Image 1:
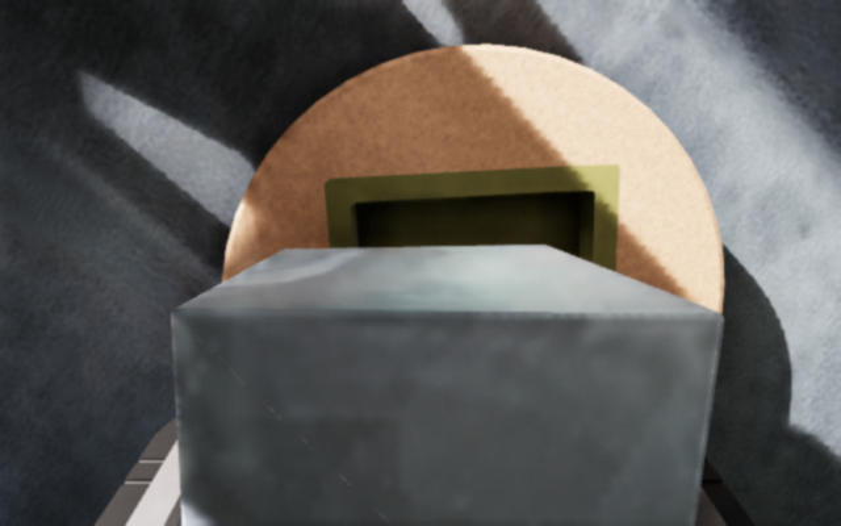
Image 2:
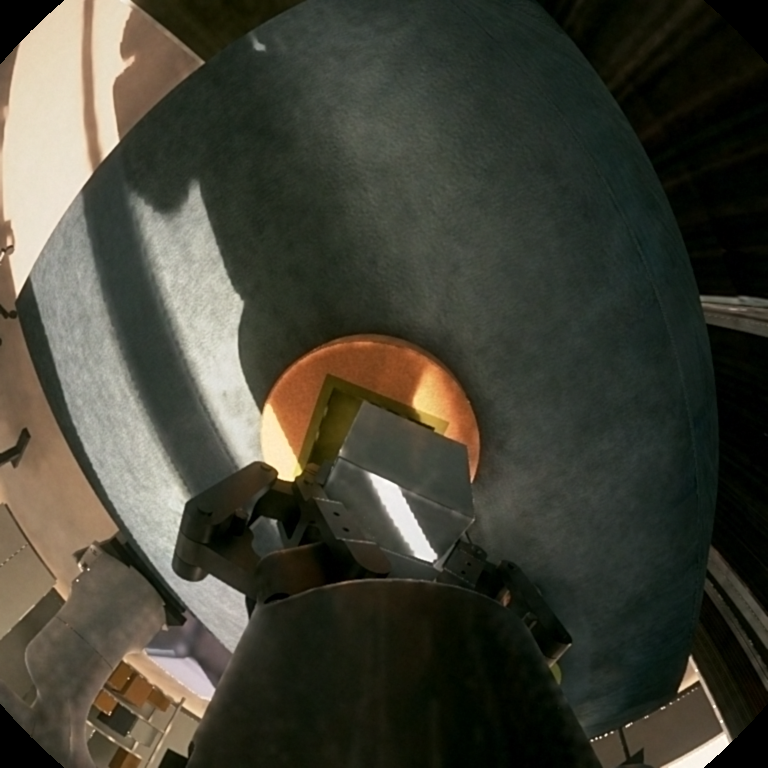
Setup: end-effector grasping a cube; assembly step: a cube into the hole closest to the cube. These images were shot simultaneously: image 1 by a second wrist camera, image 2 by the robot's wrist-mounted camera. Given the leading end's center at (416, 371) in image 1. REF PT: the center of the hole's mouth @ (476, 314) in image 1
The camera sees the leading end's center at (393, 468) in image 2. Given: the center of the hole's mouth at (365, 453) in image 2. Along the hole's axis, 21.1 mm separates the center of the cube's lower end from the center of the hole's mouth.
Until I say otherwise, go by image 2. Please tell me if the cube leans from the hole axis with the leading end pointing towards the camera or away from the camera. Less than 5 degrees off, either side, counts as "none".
none
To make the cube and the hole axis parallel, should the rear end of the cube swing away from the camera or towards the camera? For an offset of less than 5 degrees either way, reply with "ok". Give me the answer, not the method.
ok
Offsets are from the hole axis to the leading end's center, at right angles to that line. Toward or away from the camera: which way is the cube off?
Toward the camera
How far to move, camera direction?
5.3 mm away from the camera.
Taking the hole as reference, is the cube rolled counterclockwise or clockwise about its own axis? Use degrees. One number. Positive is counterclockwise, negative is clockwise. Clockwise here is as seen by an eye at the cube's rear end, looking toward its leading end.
-2
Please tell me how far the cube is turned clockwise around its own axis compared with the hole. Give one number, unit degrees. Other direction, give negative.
2
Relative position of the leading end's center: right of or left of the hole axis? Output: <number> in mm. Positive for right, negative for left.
20.6
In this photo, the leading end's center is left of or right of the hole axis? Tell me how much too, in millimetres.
Right, 20.6 mm
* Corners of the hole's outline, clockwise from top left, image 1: (350, 201), (595, 189), (588, 415), (368, 427)
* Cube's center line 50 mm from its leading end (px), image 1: (419, 493)
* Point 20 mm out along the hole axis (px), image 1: (486, 337)
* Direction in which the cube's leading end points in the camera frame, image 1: [-0.02, -0.18, 0.98]
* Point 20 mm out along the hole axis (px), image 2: (360, 467)
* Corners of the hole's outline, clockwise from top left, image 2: (333, 386), (435, 427), (393, 510), (303, 474)
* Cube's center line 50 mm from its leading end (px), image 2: (385, 517)
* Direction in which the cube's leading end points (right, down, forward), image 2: [0.10, -0.28, 0.95]
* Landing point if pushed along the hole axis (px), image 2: (395, 453)
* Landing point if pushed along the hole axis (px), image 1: (415, 343)
